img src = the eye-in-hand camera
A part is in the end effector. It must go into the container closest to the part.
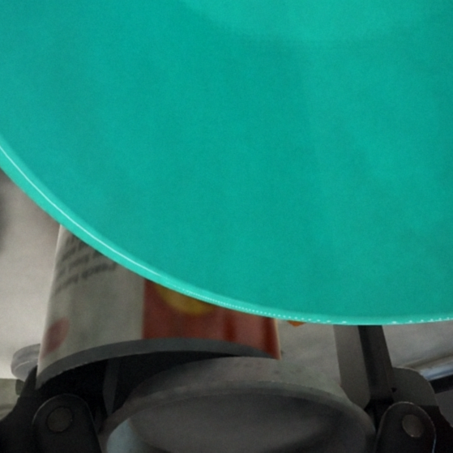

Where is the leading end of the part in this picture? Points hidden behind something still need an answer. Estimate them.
(237, 414)

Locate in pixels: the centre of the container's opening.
(163, 397)

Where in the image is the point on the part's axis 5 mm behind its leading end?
(237, 434)

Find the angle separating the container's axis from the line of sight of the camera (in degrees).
73 deg

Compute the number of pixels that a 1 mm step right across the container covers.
3.9

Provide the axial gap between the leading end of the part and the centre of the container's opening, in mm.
6 mm

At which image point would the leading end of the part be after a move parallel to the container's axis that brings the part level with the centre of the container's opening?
(235, 390)

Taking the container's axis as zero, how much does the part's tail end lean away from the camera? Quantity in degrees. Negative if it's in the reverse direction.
-9

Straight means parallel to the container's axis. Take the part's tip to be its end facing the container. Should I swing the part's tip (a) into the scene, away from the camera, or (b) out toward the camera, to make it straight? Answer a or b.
b

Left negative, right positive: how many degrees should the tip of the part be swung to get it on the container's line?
-4°

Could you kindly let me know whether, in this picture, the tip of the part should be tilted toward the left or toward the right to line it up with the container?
The tip should be tilted toward the left.

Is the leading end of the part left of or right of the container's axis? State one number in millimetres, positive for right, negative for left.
18

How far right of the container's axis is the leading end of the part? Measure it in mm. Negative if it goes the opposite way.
18
